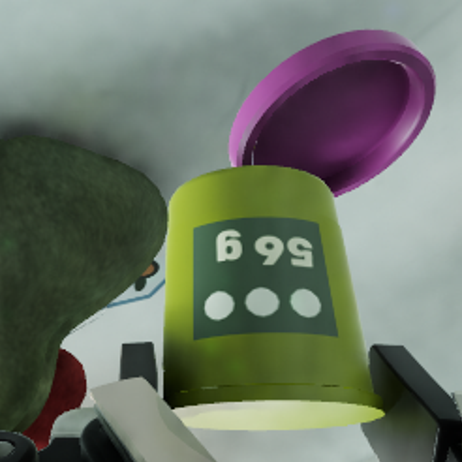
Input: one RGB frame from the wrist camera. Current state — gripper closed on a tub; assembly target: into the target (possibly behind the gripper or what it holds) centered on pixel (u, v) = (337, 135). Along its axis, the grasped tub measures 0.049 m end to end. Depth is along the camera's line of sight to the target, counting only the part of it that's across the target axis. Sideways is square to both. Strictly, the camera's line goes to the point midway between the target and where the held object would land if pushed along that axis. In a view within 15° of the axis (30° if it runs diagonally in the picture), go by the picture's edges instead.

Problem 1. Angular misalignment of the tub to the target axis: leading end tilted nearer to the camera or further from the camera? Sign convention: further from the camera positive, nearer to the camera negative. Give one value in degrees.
-8
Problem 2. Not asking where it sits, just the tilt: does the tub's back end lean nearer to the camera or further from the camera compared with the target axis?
further
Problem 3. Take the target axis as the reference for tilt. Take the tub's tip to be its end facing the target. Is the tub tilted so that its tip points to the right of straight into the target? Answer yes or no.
yes
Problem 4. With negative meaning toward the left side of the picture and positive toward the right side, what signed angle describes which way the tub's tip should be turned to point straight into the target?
-23°
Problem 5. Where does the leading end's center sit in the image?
(249, 200)
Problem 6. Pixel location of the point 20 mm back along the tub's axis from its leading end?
(253, 283)
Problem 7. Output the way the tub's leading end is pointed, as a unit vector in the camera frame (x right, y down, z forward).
[0.01, -0.95, 0.30]
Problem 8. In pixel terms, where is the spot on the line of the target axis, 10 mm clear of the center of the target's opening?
(356, 165)
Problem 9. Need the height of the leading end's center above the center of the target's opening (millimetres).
10
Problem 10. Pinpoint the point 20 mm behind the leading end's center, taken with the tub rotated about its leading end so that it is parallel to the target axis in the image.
(283, 268)
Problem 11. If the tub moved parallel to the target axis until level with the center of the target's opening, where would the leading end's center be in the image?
(234, 170)
